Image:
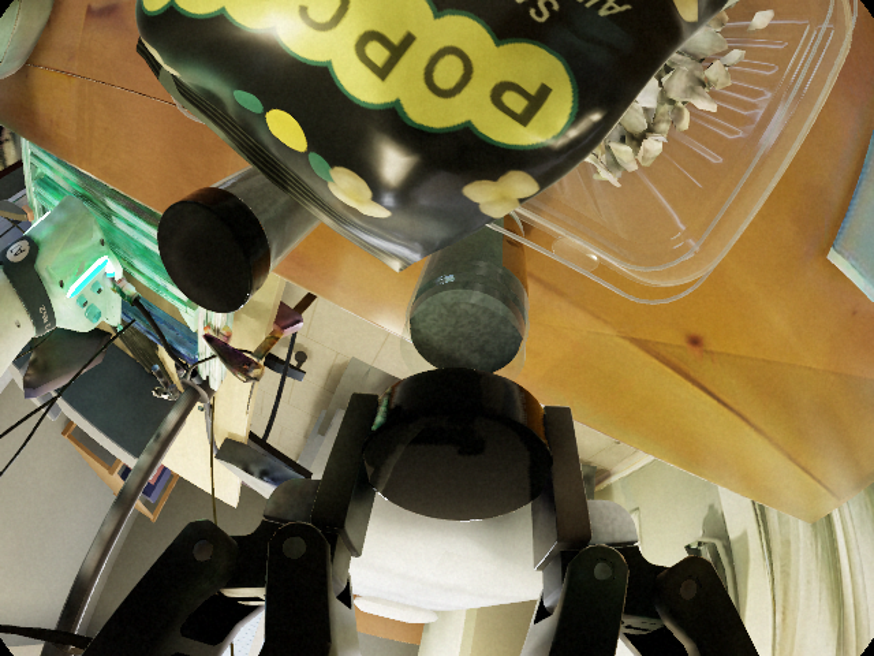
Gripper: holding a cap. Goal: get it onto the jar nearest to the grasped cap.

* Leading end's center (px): [458, 435]
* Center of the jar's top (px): [464, 337]
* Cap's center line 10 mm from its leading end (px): [456, 467]
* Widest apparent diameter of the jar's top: 112 px
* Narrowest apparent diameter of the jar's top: 85 px
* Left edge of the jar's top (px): [409, 328]
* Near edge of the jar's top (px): [471, 289]
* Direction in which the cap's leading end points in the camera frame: [0.09, -0.54, 0.84]
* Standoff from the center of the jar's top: 38.3 mm
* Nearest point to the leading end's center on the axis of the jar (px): [447, 434]
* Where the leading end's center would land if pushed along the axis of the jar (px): [473, 337]
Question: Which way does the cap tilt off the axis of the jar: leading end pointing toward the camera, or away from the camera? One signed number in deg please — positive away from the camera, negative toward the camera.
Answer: +6
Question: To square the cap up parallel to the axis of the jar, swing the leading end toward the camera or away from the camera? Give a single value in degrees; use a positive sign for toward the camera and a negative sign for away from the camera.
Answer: +6
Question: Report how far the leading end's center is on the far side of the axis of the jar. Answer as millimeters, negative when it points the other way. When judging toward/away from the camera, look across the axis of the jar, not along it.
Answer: -0.3
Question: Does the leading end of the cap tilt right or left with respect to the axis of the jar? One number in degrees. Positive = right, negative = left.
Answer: -4
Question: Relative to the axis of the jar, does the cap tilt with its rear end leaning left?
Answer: No
